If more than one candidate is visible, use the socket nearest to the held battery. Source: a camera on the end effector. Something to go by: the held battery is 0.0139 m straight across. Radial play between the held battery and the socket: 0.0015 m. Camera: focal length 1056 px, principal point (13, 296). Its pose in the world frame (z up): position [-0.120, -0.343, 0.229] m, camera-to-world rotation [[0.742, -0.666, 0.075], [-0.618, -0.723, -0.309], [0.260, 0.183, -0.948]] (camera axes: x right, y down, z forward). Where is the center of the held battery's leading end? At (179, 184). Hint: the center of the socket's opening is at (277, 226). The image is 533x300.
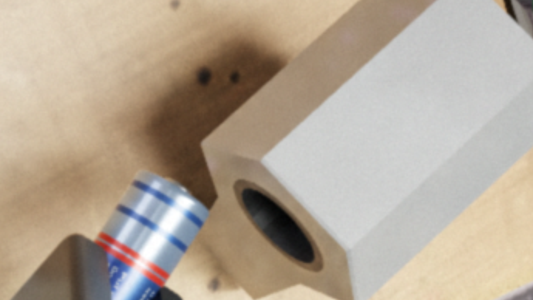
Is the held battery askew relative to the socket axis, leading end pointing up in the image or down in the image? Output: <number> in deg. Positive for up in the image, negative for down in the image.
+15
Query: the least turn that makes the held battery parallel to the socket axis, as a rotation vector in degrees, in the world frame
[0, 2, -17]
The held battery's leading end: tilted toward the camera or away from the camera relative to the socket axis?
toward
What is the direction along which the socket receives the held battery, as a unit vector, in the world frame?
[1.00, 0.00, 0.00]
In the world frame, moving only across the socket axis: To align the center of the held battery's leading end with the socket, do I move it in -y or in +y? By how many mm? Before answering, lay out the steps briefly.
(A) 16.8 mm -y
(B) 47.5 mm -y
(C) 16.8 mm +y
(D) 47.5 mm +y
Move down in the image ≈ 16.1 mm, along [0.00, -0.93, 0.38]
Move away from the camera ≈ 4.7 mm, along [0.00, -0.38, -0.93]
y: 16.1 × -0.93 + 4.7 × -0.38 = -16.8 mm
Answer: A
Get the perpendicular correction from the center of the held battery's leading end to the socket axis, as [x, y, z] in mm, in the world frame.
[0.0, -16.7, 1.8]
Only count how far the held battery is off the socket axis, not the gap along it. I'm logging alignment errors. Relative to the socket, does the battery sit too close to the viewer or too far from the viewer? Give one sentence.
It sits too close to the viewer.
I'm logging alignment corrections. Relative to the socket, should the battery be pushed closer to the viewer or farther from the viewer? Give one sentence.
It should be pushed farther from the viewer.
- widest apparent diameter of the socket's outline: 100 px
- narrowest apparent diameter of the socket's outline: 30 px
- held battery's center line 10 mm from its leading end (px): (146, 235)
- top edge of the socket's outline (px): (243, 189)
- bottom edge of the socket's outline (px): (311, 262)
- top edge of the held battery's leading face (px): (144, 162)
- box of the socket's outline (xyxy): [241, 188, 314, 263]
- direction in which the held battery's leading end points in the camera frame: [0.53, -0.84, -0.05]
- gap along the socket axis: 8.8 mm
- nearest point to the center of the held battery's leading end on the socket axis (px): (239, 260)
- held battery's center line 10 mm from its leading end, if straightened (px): (134, 224)
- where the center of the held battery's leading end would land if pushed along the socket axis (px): (217, 149)
